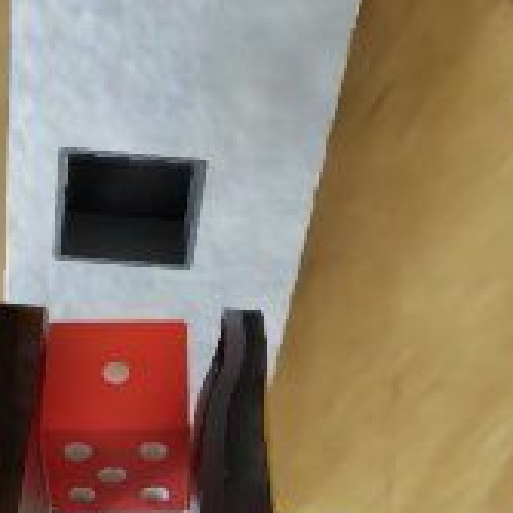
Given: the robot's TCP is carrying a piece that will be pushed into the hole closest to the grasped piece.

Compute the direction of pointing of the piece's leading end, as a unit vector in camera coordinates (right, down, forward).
[0.01, -0.72, 0.69]
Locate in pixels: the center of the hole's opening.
(127, 211)
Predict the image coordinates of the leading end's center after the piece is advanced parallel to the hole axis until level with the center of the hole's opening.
(126, 231)
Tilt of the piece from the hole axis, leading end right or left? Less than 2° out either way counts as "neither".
neither
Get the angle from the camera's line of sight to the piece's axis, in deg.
50
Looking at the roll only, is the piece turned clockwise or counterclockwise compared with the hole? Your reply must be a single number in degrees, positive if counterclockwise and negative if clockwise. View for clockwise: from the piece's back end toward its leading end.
6
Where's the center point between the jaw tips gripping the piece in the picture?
(121, 369)
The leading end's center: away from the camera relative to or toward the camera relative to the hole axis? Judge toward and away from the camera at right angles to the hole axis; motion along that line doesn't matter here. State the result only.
away
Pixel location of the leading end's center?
(120, 363)
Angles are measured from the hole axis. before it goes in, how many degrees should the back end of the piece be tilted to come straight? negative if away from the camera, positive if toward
+4°
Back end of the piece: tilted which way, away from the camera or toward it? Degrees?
Away from the camera, 4°
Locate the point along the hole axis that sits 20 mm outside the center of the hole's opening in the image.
(122, 330)
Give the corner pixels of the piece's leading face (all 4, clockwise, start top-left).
(48, 318), (188, 317), (187, 405), (58, 406)
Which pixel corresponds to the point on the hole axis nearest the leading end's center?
(121, 342)
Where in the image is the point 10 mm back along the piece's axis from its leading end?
(118, 440)
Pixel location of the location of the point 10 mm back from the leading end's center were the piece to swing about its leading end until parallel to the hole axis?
(117, 435)
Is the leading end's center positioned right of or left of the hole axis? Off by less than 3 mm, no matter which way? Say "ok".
ok
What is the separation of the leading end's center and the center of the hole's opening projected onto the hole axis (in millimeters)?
21.9
